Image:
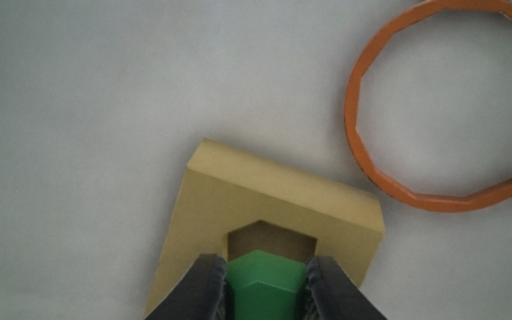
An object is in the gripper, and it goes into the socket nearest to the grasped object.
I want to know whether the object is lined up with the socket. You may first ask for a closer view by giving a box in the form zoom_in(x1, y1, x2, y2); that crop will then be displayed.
zoom_in(210, 120, 410, 320)
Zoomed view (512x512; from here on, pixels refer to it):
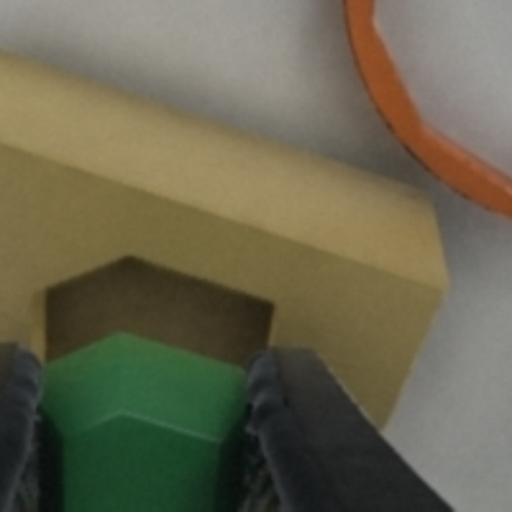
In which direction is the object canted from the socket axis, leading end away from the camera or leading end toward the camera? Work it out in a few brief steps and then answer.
Leading end at [137, 412]
10 mm back along its center line: [137, 460]
If it were straight, that would be at [124, 478]
The difference has a component of 18.5 px toward the camera
At about 10.8 px/mm, that's 18.5 / 10.8 = 1.7 mm
Its tail end leans asin(1.7 / 10) = 10° that way, so its leading end points away from the camera
Final answer: away
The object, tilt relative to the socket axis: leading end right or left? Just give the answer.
left
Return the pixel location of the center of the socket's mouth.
[146, 363]
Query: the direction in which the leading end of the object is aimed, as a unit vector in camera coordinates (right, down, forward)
[0.01, -0.18, 0.98]
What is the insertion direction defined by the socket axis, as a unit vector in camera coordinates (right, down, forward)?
[0.11, -0.33, 0.94]
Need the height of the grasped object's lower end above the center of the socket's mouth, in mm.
7.9
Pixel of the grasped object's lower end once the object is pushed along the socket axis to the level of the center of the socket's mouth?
[145, 365]
